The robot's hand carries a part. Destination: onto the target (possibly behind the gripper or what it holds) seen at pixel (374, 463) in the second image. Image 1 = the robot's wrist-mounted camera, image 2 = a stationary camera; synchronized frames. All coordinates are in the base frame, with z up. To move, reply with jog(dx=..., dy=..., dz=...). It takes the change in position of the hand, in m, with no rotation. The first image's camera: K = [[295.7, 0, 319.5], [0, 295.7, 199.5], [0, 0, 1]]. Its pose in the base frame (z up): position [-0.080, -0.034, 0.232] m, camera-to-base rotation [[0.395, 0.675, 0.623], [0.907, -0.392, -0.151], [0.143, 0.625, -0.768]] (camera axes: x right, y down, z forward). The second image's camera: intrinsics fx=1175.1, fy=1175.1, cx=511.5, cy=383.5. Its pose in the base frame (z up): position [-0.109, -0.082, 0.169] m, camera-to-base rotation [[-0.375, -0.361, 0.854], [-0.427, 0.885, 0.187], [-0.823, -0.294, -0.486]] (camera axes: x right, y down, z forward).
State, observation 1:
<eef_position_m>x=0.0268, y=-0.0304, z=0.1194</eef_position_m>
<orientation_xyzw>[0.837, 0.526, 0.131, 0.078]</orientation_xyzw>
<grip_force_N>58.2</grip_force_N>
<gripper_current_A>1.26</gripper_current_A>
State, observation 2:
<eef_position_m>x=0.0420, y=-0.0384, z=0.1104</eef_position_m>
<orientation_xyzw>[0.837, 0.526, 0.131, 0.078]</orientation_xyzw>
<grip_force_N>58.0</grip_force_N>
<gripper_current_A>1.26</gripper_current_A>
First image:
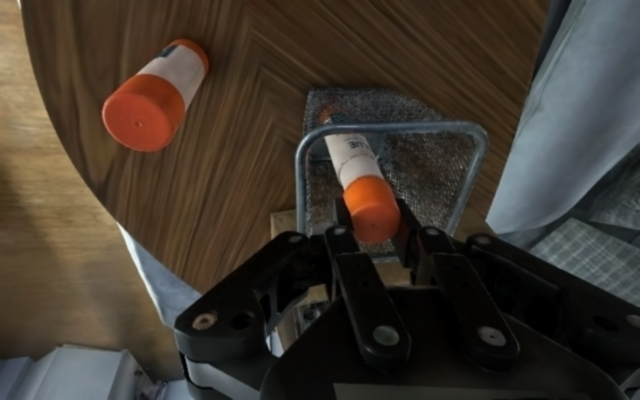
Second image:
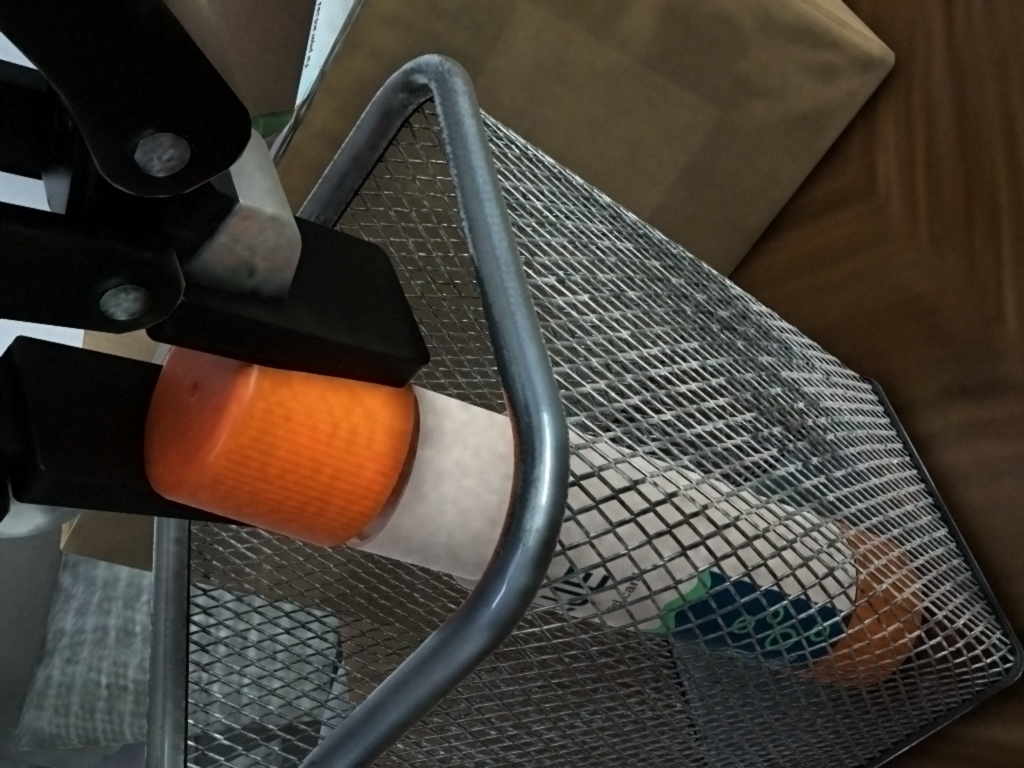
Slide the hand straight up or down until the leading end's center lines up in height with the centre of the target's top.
jog(dx=0.0000, dy=0.0000, dz=-0.0038)
